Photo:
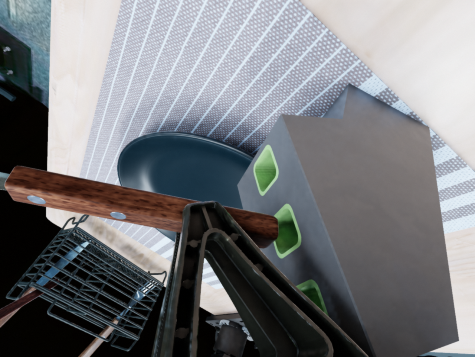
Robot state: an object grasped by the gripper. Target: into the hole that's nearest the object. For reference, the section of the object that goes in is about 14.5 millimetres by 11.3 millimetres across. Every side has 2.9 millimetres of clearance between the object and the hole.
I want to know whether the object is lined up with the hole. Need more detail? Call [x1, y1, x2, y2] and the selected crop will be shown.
[240, 190, 340, 290]
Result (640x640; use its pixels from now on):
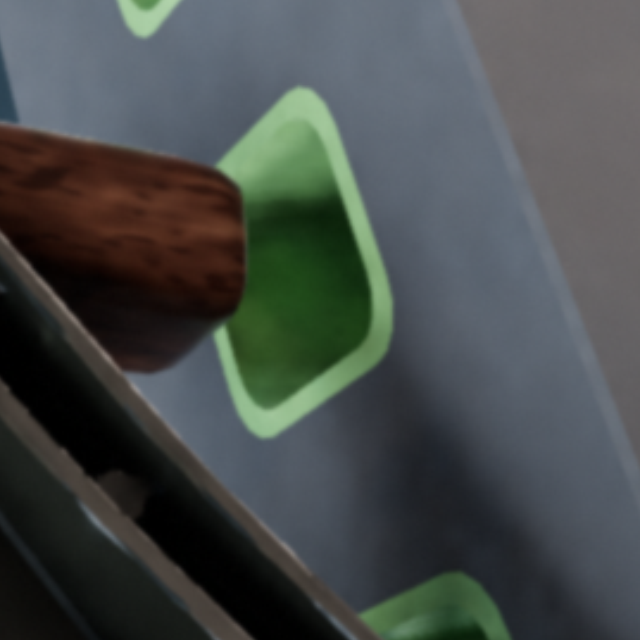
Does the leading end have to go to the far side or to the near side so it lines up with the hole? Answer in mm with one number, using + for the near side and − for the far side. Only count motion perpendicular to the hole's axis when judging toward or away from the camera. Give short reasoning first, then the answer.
Leading end at [210, 277], hole at [280, 266]
Gap along the axis ≈ 9.6 mm
Pushed straight in, it lands at [331, 265]
Its miss has a component of 50.8 px to the near side
Scale that way ≈ 7.47 px/mm
Offset = 50.8 / 7.47 = 6.8 mm
Answer: -6.8
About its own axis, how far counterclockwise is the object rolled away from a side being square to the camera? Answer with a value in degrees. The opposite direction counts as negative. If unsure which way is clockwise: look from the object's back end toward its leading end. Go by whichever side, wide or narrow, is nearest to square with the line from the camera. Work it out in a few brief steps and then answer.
Across its leading end, its midline runs from [209, 208] to [212, 350]
Square to the camera, that would run from [223, 201] to [197, 354]
So it's rolled about 26° counterclockwise
Answer: +26
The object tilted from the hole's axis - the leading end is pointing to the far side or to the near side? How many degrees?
near side, 6°
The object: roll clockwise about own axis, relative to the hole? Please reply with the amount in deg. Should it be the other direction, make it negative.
0
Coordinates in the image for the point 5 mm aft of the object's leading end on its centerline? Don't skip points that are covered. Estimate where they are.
[141, 264]
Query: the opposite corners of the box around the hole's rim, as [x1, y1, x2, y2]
[192, 98, 386, 424]
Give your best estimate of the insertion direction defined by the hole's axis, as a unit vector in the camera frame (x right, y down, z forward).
[0.92, -0.01, 0.38]
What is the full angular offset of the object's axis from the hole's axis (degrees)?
16°
